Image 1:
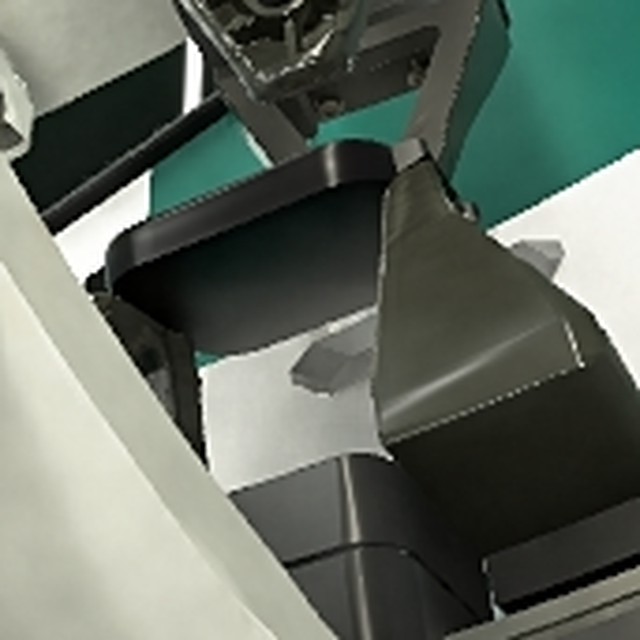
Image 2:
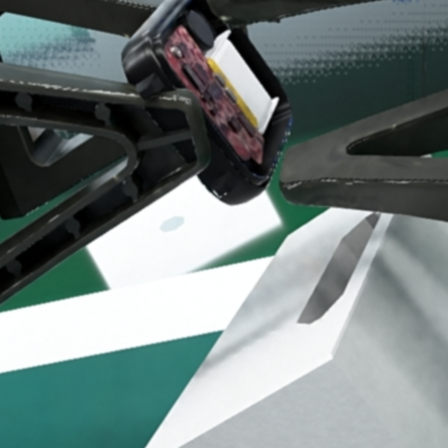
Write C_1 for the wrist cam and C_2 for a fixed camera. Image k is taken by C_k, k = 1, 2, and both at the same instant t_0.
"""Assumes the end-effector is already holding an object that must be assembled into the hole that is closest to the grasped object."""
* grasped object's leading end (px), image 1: [338, 302]
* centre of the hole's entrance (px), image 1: [422, 321]
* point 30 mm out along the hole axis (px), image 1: [333, 283]
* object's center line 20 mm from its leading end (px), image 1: [281, 256]
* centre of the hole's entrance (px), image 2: [342, 263]
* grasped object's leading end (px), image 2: [268, 165]
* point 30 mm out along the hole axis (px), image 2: [256, 147]
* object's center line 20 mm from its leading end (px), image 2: [209, 86]
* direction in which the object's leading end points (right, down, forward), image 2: [0.56, 0.74, 0.37]
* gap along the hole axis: 25.4 mm
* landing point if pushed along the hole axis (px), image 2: [340, 262]
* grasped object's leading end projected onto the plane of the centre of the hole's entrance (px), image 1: [413, 332]

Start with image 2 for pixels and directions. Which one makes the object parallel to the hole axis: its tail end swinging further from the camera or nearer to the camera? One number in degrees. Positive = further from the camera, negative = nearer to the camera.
9

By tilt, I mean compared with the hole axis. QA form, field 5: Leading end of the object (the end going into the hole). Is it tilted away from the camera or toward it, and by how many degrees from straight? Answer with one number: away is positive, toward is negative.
9°

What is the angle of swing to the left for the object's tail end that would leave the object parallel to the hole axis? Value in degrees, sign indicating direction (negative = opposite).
0

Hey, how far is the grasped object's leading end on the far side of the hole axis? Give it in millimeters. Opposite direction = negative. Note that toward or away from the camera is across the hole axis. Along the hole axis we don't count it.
2.6

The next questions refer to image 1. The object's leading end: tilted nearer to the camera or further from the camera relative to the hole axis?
further

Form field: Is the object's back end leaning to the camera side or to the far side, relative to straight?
The back end leans 3° to the camera side.
